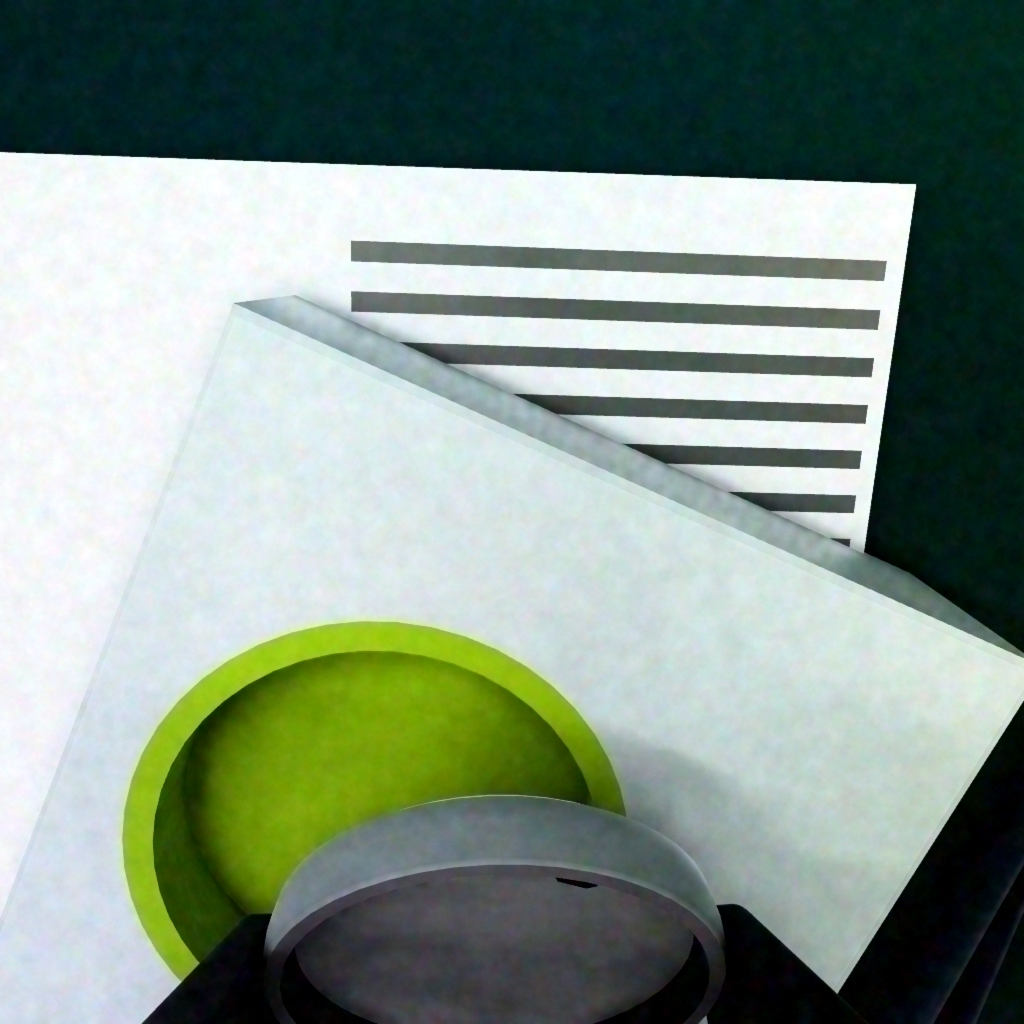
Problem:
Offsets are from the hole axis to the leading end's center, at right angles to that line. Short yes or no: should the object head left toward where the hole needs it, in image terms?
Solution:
Yes
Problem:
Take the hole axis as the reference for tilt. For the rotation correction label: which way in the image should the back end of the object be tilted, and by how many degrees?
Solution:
Left, 2°
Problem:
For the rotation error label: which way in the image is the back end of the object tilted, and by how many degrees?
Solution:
Right, 2°
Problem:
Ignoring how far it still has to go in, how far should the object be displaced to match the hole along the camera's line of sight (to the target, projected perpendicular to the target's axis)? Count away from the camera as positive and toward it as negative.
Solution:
+1.8 mm
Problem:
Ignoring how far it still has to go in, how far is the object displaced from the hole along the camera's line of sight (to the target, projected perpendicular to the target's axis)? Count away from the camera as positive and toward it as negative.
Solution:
-1.8 mm
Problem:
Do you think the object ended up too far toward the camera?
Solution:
Yes
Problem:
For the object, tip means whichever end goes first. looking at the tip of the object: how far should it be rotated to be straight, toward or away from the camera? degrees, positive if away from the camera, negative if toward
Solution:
+23°
